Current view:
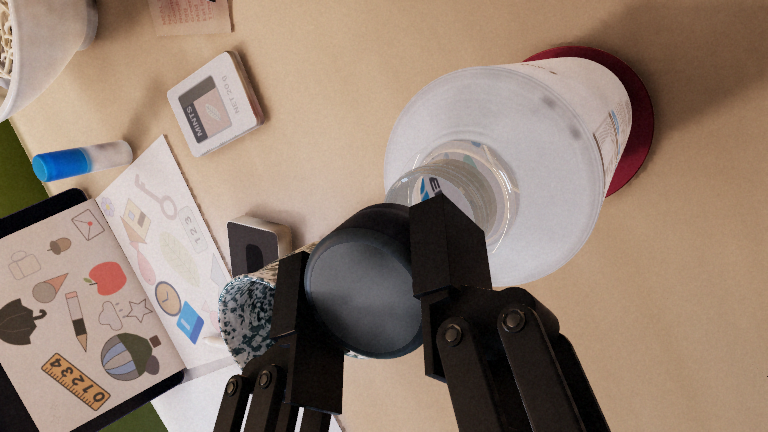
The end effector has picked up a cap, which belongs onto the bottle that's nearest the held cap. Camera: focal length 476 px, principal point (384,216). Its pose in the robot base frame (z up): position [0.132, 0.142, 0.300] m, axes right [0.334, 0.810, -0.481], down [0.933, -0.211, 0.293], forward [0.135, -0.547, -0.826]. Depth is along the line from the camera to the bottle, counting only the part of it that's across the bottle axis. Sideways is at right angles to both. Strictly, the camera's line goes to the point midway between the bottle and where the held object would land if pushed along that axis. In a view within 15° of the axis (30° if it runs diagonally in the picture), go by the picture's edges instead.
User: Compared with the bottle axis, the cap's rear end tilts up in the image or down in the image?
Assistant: Down
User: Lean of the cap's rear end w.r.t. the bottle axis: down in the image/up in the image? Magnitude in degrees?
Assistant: 5° down
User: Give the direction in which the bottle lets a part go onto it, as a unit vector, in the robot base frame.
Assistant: [0.00, 0.00, -1.00]
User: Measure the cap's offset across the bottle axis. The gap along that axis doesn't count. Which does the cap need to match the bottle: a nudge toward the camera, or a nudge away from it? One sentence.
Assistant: It needs a nudge toward the camera.
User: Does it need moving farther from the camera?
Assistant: No.
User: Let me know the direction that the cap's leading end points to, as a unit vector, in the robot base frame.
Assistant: [-0.06, -0.08, -1.00]
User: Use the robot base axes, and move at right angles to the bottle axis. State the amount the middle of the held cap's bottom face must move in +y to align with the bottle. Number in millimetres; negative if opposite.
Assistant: 8.8
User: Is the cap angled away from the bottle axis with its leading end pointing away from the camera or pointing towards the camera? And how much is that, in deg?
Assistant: 3° away
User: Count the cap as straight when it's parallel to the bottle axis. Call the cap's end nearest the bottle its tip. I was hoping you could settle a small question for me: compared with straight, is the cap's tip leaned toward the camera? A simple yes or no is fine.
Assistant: No
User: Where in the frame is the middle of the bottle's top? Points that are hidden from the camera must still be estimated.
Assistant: (427,222)
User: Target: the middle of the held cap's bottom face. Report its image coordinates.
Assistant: (396,263)
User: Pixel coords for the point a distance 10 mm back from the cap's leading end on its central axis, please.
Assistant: (378,282)
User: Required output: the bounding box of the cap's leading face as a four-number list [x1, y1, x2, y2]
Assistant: [339, 202, 459, 321]
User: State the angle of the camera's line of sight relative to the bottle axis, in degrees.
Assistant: 30
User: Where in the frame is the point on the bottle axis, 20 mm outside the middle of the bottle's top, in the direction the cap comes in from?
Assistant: (386,253)
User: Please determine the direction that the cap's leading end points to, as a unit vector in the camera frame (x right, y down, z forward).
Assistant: [0.40, -0.33, 0.86]
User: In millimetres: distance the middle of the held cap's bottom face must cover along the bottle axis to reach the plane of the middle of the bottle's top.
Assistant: 5.1 mm
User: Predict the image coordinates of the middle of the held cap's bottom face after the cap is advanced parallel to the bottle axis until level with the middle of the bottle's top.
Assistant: (405,256)
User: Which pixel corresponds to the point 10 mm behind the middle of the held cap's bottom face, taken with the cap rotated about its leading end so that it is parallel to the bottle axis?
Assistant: (375,281)
